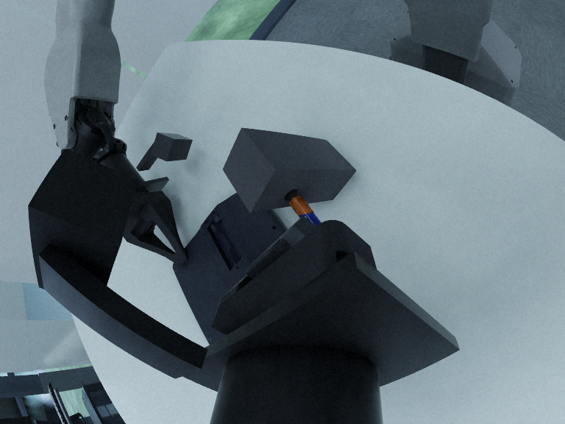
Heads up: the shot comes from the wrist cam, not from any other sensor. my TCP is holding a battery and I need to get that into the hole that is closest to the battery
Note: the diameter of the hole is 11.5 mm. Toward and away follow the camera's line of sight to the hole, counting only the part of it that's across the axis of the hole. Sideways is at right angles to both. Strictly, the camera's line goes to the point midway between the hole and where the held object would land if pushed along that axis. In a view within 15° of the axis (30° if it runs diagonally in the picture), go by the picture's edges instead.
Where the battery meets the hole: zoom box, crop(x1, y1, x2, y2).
crop(240, 160, 340, 260)
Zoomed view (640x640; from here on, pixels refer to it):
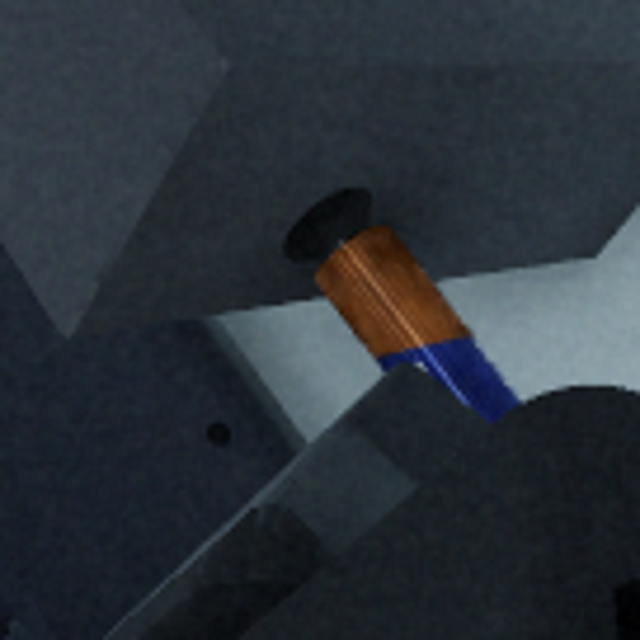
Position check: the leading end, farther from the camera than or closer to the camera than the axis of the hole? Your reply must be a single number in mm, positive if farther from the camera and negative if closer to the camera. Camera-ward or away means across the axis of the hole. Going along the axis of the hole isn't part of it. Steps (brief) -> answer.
Leading end at [345, 244], hole at [328, 224]
Gap along the axis ≈ 0.5 mm
Pushed straight in, it lands at [342, 241]
Its miss has a component of 21.4 px farther from the camera
Scale that way ≈ 4.04 px/mm
Offset = 21.4 / 4.04 = 5.3 mm
Answer: 5.3
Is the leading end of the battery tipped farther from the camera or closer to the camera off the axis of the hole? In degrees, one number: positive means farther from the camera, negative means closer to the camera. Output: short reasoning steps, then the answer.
If it were straight, the battery would be seen about 64° from end-on
It's seen about 75° from end-on
Its back end leans 75 - 64 = 11° farther from the camera, so its leading end points closer to the camera
Answer: -11
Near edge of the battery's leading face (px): [337, 234]
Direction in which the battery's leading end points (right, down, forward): [-0.58, -0.78, 0.24]
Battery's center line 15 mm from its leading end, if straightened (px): [422, 344]
